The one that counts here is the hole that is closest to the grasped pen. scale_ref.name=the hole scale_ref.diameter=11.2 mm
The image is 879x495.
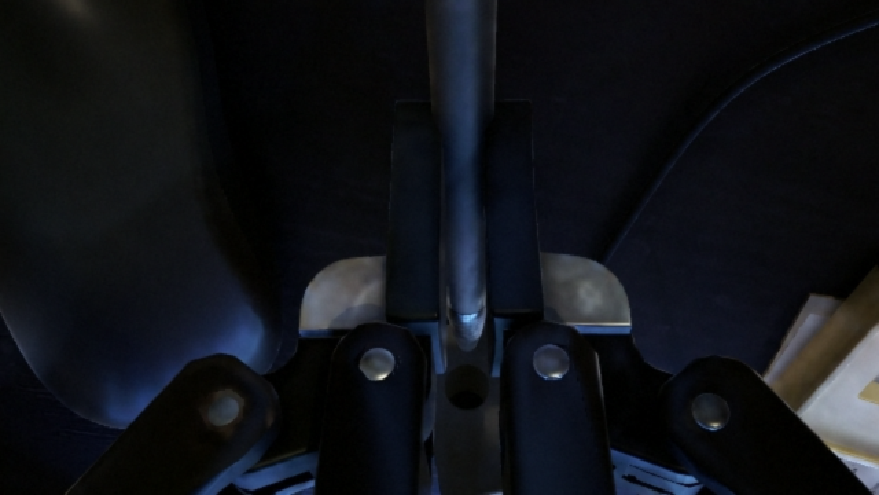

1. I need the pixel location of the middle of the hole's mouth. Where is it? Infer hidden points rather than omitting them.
(466, 386)
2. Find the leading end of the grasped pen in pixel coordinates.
(467, 343)
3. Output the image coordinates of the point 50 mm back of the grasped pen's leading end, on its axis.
(464, 212)
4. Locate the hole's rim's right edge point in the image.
(489, 386)
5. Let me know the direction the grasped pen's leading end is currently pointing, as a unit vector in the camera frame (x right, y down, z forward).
[0.04, 0.55, 0.83]
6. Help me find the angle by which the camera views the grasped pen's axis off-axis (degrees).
27°
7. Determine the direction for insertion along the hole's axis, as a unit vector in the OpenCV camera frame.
[0.02, 0.36, 0.93]
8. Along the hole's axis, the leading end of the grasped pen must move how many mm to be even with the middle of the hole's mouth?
Unclear from nearly end-on: about 13 to 35 mm. A side view would help.
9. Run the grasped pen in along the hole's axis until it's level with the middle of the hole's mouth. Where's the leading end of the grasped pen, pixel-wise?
(466, 368)
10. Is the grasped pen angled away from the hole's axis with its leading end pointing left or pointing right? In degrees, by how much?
Right, 1°
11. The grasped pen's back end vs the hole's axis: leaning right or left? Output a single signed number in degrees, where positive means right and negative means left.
-1
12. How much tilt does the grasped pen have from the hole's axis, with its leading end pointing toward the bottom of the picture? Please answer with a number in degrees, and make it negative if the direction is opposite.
12
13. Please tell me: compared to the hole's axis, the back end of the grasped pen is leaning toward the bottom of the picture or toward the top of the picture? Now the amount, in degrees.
Up, 12°
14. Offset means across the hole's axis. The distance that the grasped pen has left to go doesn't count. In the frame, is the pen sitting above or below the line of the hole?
Above
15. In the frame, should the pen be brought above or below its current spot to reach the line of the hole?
Below
